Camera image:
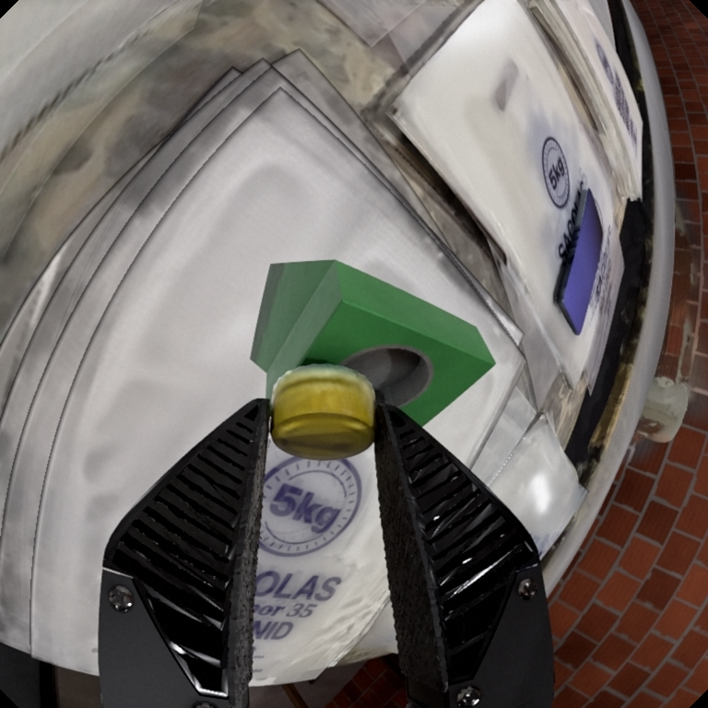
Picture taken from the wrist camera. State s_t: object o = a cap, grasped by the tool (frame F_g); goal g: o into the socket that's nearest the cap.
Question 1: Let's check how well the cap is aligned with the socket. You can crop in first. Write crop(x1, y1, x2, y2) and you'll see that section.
crop(140, 210, 470, 540)
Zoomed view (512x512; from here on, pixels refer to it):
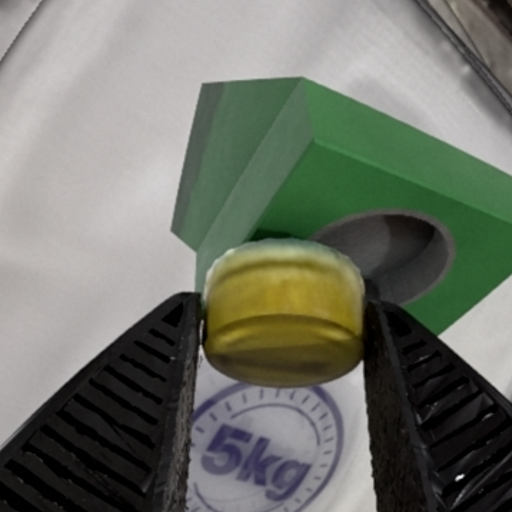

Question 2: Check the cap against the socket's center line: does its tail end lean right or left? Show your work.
Leading end at (284, 289)
10 mm back along its center line: (284, 337)
If it were straight, that would be at (289, 336)
The difference has a component of 5.1 px left
At about 5.93 px/mm, that's 5.1 / 5.93 = 0.9 mm
Its tail end leans asin(0.9 / 10) = 5° that way, so its leading end points right
=> left

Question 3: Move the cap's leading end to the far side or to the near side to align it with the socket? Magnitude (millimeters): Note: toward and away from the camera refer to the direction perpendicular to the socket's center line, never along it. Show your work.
Leading end at (284, 289), socket at (373, 268)
Gap along the axis ≈ 3.3 mm
Pushed straight in, it lands at (282, 274)
Its miss has a component of 8.6 px to the near side
Scale that way ≈ 3.31 px/mm
Offset = 8.6 / 3.31 = 2.6 mm
=> 2.6 mm to the far side

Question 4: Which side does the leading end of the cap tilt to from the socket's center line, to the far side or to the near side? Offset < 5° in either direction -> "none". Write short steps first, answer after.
If it were straight, the cap would be seen about 54° from end-on
It's seen about 55° from end-on
Its tail end leans 55 - 54 = 1° to the far side, so its leading end points to the near side
=> none
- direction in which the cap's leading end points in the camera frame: [-0.05, -0.74, 0.67]
